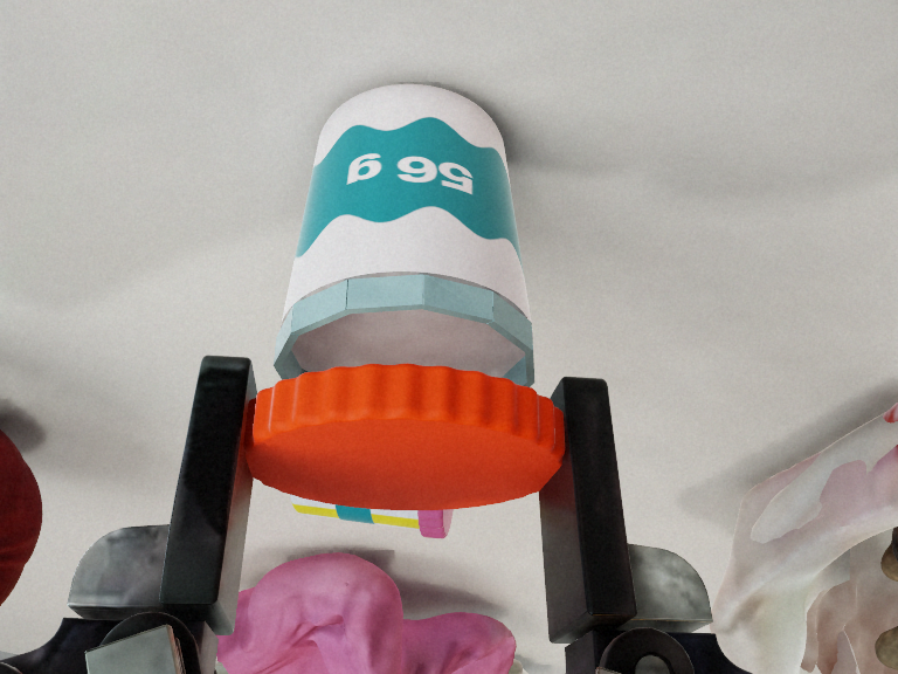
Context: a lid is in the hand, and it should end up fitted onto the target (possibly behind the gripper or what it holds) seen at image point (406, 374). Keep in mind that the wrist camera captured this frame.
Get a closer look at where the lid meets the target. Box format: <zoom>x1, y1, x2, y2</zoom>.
<zoom>90, 90, 550, 550</zoom>
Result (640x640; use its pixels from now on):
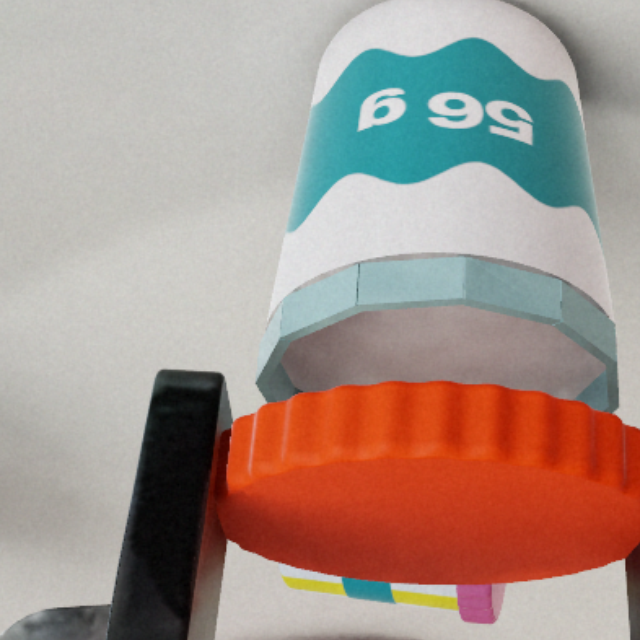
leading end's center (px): (439, 467)
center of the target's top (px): (440, 396)
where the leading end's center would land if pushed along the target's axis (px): (441, 376)
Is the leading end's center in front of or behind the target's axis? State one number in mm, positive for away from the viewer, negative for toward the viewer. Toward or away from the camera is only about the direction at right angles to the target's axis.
-5.3
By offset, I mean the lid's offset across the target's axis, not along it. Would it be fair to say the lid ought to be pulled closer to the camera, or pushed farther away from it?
pushed
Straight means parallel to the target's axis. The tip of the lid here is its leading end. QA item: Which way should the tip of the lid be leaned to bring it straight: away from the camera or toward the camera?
The tip should be leaned 5° away from the camera.
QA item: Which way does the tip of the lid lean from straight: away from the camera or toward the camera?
The tip leans 5° toward the camera.
